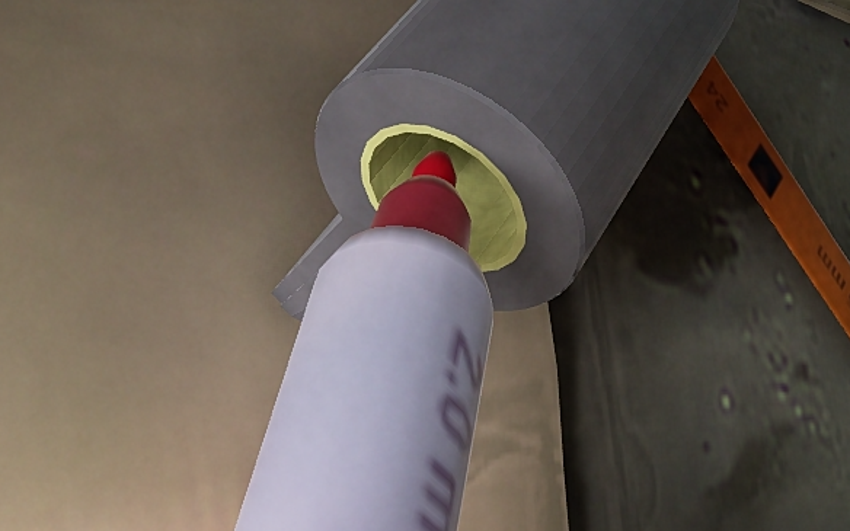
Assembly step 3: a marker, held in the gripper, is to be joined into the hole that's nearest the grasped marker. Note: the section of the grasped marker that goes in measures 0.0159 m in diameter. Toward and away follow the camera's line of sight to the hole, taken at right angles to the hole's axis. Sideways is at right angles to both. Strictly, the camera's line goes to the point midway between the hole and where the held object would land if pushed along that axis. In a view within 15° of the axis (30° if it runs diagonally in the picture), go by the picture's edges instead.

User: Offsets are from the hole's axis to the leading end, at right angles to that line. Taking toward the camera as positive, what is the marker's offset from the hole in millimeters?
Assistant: 9.6 mm
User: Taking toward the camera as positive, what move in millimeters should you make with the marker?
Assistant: -9.6 mm
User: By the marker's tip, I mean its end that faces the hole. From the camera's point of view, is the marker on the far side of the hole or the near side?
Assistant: The near side
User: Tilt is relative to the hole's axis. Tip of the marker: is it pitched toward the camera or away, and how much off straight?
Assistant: Away, 11°
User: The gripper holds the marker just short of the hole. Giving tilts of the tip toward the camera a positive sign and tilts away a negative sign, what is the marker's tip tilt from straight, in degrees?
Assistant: -11°
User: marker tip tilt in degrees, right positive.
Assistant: -17
